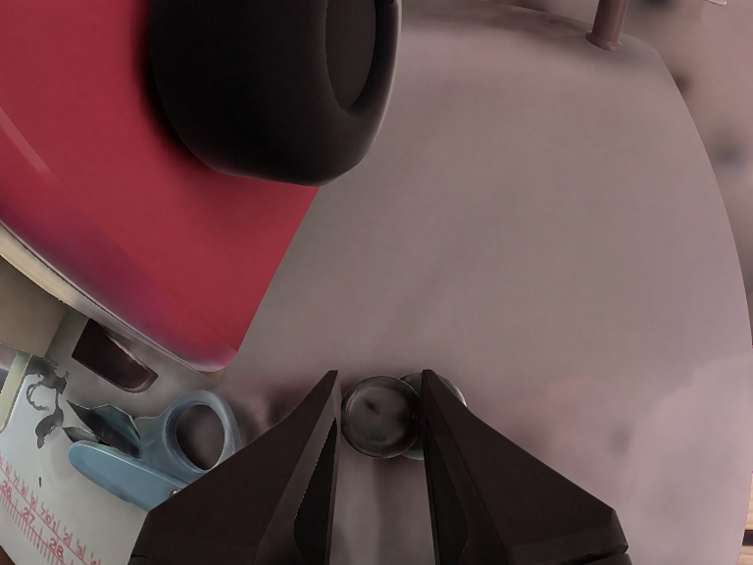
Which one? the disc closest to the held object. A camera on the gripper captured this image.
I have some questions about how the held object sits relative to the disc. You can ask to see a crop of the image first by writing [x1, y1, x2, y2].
[240, 270, 520, 550]
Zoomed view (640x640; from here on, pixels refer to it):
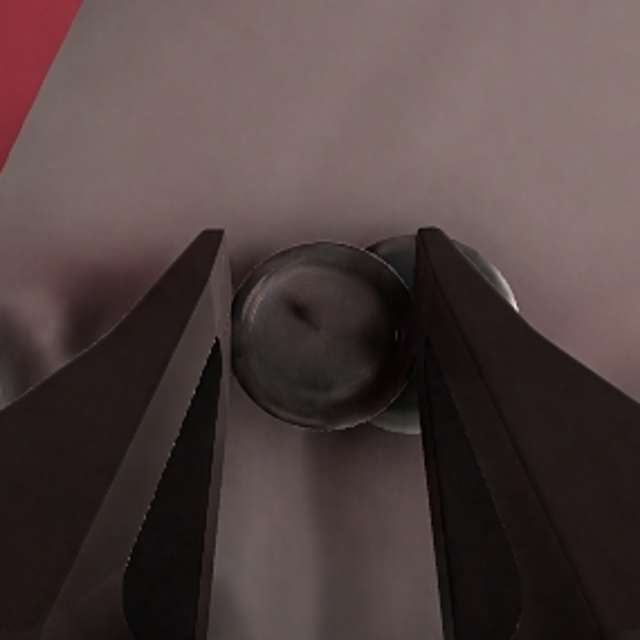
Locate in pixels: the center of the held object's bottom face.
(322, 336)
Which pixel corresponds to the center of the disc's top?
(417, 330)
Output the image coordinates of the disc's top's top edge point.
(414, 232)
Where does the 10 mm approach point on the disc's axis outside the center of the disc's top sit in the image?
(419, 318)
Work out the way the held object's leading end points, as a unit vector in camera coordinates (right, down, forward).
[0.02, 0.48, 0.87]
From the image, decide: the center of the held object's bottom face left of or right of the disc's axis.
left
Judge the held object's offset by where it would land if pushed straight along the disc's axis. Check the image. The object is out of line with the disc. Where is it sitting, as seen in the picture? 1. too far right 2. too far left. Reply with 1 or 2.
2
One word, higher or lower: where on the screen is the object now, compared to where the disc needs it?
lower
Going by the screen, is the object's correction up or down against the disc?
The correction is up on the screen.
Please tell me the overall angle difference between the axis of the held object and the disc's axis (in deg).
4°
